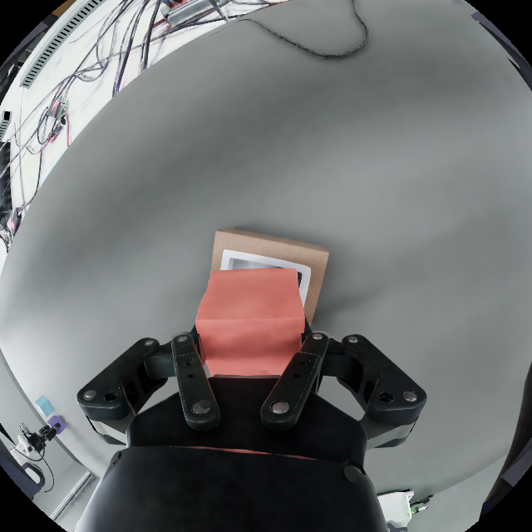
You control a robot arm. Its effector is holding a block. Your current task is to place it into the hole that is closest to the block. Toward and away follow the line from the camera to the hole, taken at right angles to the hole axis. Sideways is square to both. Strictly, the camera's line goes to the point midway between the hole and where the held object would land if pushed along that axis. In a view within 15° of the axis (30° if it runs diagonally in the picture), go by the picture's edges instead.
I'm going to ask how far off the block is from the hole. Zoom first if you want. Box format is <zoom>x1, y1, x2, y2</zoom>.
<zoom>190, 210, 380, 400</zoom>
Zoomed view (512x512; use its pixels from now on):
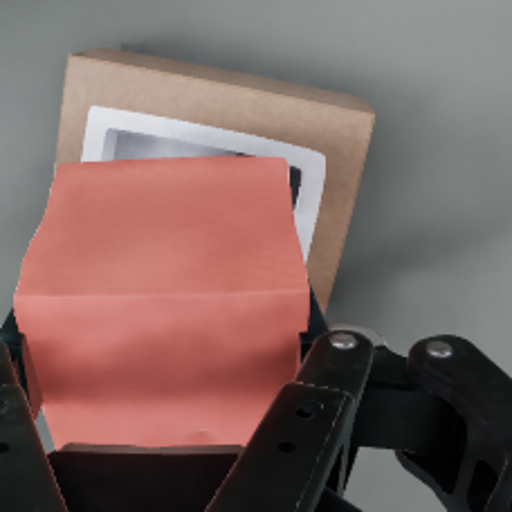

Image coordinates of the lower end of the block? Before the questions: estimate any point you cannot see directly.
[178, 248]

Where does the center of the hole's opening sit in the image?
[188, 235]

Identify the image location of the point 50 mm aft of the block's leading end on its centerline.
[175, 371]

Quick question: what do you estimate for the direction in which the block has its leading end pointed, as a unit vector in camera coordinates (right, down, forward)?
[-0.02, -0.44, 0.90]

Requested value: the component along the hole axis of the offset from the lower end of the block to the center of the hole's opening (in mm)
20.5 mm

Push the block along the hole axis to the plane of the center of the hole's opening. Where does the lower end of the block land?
[190, 225]

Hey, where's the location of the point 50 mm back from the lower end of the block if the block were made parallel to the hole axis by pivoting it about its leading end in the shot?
[132, 329]

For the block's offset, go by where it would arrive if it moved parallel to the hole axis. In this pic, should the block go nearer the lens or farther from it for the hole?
Farther

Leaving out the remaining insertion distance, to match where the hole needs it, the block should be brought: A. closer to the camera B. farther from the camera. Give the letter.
B

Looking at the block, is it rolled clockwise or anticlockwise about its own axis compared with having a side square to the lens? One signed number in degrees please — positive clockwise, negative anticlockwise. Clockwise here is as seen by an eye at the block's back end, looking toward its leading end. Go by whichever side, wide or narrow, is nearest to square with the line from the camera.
-4

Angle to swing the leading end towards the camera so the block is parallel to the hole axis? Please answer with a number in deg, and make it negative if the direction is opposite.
-7

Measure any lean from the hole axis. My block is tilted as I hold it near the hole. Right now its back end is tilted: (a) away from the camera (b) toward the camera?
a

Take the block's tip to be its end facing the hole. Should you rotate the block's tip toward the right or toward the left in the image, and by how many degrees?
Toward the right, 16°

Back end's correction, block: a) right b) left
b

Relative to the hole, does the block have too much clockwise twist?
No.
